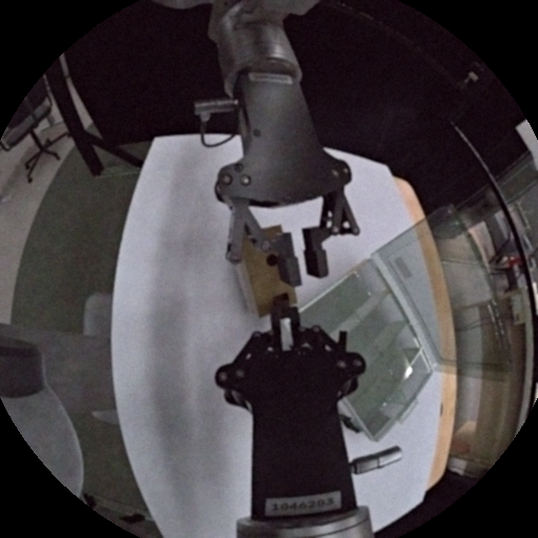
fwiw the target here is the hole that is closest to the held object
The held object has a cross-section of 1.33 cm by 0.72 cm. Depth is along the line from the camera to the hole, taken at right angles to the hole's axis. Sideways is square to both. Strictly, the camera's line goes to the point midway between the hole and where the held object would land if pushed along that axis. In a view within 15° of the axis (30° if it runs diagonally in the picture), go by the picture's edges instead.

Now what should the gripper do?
Tilt the held object's rear end 22° toward the top of the picture and 16° further from the camera, pivoting on its leading end. Roll it 4° anticlockwise, as seen from its rear end. Move the held object 2.2 mm toward the top of the picture and 1.9 mm further from the camera. Then guide it straight in.
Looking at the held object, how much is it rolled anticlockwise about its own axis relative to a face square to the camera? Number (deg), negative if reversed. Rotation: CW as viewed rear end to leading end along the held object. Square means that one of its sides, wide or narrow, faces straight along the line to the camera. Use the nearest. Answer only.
0
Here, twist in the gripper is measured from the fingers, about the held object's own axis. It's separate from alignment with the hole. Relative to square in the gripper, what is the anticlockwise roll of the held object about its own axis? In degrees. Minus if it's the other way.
2
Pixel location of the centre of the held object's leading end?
x=283, y=303
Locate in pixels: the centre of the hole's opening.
x=281, y=300
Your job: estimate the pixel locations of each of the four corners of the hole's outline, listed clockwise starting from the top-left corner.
x=271, y=297, x=287, y=291, x=289, y=302, x=274, y=308
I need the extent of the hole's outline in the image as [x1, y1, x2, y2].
[271, 291, 289, 308]
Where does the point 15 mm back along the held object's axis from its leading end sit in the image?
x=284, y=311
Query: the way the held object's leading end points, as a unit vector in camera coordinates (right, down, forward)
[0.01, -0.29, 0.96]
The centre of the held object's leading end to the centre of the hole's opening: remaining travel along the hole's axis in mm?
9.7 mm
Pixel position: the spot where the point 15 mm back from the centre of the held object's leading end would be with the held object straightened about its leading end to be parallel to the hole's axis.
x=291, y=307
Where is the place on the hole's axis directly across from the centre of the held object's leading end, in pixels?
x=285, y=302
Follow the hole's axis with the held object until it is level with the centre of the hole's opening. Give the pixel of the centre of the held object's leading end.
x=278, y=301
